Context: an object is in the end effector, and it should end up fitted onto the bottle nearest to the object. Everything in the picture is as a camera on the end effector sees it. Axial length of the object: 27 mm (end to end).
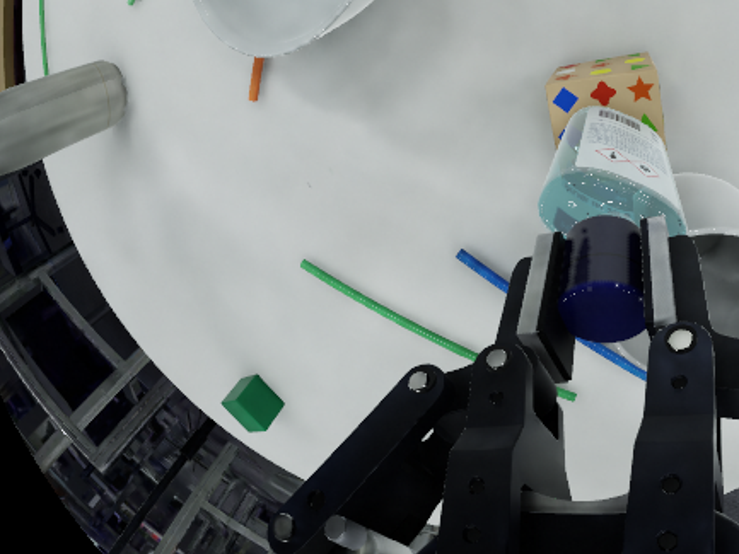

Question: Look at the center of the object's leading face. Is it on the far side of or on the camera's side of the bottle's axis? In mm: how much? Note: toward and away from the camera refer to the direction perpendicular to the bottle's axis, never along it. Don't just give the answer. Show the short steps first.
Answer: Leading end at (606, 246), bottle at (613, 234)
Gap along the axis ≈ 6.5 mm
Pushed straight on, it lands at (606, 235)
Its miss has a component of 1.1 px away from the camera
Scale that way ≈ 2.85 px/mm
Offset = 1.1 / 2.85 = 0.4 mm
Answer: Far side, 0.4 mm
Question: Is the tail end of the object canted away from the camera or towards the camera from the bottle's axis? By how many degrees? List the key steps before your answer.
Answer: If it were straight, the object would be seen about 31° from end-on
It's seen about 42° from end-on
Its tail end leans 42 - 31 = 11° away from the camera, so its leading end points towards the camera
Answer: Away, 11°
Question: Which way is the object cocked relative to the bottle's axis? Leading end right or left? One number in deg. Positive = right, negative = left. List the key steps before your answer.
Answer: Leading end at (606, 246)
20 mm back along its center line: (604, 297)
If it were straight, that would be at (603, 286)
The difference has a component of 1.3 px right
At about 3.95 px/mm, that's 1.3 / 3.95 = 0.3 mm
Its tail end leans asin(0.3 / 20) = 1° that way, so its leading end points left
Answer: -1
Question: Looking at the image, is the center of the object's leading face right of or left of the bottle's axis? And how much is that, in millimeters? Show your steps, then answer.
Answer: Leading end at (606, 246), bottle at (613, 234)
Gap along the axis ≈ 6.5 mm
Pushed straight on, it lands at (606, 235)
Its miss has a component of 6.9 px left
Scale that way ≈ 3.32 px/mm
Offset = 6.9 / 3.32 = 2.1 mm
Answer: Left, 2.1 mm
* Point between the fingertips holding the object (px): (606, 252)
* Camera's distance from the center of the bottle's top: 14.1 cm
